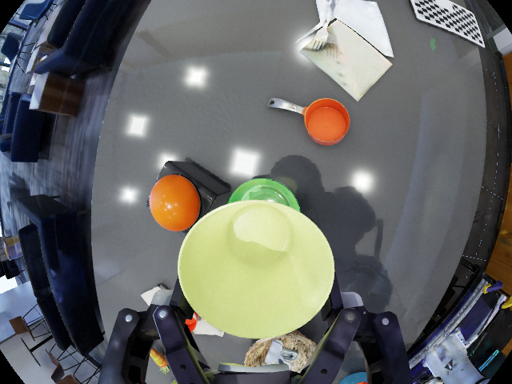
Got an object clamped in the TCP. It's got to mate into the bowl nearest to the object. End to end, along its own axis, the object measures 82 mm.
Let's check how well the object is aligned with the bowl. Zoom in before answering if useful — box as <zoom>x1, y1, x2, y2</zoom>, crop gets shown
<zoom>140, 110, 350, 320</zoom>
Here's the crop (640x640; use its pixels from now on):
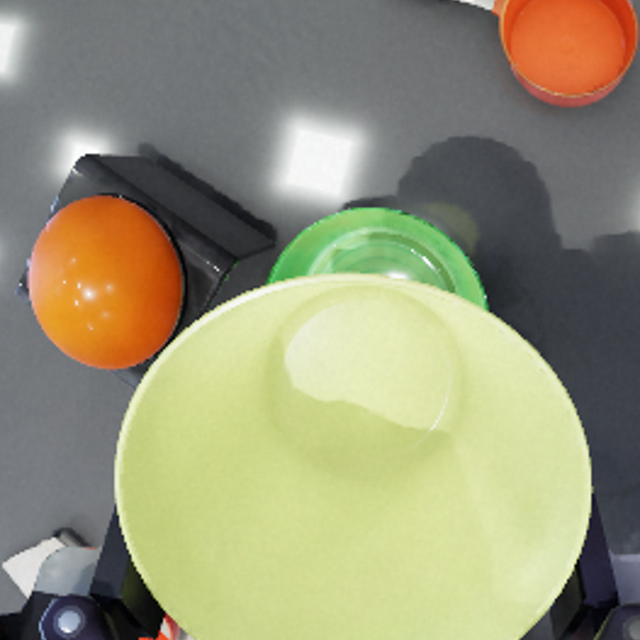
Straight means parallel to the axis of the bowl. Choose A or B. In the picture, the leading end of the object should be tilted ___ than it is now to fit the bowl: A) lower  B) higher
B
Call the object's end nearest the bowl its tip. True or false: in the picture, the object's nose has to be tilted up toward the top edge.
True
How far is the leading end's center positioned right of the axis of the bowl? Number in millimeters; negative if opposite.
16.6
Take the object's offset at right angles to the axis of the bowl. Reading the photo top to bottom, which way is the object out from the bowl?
Toward the top
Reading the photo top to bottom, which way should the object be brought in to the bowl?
Toward the bottom
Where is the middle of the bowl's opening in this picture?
[373, 323]
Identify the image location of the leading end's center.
[363, 382]
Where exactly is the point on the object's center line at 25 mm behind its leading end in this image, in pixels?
[360, 409]
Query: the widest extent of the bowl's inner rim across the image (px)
224
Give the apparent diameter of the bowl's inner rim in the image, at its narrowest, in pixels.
214
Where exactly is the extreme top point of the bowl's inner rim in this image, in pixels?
[373, 209]
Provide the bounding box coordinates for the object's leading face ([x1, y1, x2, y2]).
[270, 288, 457, 468]
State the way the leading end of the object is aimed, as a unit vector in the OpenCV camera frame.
[0.04, -0.06, 1.00]
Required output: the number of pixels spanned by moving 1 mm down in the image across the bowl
1.9
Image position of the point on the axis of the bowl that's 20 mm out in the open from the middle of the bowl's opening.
[367, 332]
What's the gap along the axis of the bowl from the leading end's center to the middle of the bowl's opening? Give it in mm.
Unclear when looking along the axis: probably 122 to 155 mm. A side view would help.
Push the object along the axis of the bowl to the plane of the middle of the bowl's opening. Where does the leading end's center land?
[405, 296]
